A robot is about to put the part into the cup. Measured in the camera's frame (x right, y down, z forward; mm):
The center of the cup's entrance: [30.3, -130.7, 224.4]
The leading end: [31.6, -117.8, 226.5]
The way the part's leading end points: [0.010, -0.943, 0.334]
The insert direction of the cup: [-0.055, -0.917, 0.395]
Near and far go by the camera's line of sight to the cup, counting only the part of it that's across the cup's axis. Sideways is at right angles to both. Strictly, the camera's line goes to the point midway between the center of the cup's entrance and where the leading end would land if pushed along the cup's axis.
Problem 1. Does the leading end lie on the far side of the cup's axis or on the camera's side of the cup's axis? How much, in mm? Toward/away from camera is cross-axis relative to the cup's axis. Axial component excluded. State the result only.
6.9 mm to the far side
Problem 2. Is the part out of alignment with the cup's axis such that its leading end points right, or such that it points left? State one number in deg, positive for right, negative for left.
5
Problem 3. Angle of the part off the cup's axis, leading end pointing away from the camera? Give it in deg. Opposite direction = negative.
-3
